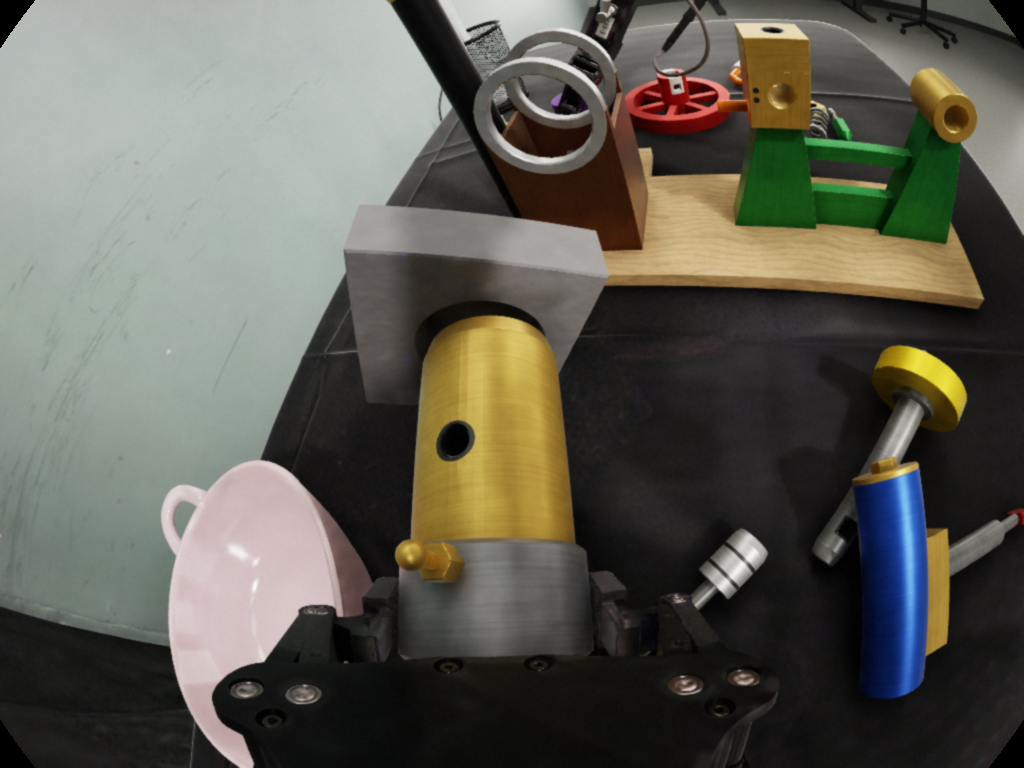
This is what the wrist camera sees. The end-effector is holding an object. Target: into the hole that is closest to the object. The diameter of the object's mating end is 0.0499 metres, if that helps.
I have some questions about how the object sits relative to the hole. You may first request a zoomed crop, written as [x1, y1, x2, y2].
[180, 170, 700, 690]
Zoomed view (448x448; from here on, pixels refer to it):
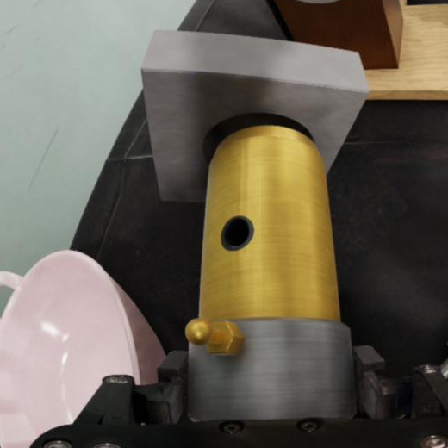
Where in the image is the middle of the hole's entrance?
(258, 151)
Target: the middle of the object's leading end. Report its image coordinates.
(266, 159)
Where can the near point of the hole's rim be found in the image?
(257, 112)
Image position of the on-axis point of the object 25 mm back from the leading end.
(267, 209)
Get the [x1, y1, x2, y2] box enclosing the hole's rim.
[201, 112, 315, 181]
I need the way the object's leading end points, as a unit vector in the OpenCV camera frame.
[-0.04, -0.84, 0.54]
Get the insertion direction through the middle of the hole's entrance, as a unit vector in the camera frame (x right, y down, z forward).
[-0.05, -0.85, 0.52]
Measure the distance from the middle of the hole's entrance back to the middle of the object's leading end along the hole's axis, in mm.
9
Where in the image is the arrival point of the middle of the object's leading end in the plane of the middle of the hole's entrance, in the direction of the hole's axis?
(266, 144)
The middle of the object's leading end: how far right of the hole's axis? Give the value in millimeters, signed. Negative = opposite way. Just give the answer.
4
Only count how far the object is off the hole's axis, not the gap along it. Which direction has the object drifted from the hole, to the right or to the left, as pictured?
It has drifted to the right.
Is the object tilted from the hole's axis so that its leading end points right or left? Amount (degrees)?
1 degree right
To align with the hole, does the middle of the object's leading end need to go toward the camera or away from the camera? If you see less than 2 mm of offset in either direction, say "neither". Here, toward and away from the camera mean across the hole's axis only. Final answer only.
Away
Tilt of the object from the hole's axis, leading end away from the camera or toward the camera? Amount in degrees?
1 degree away
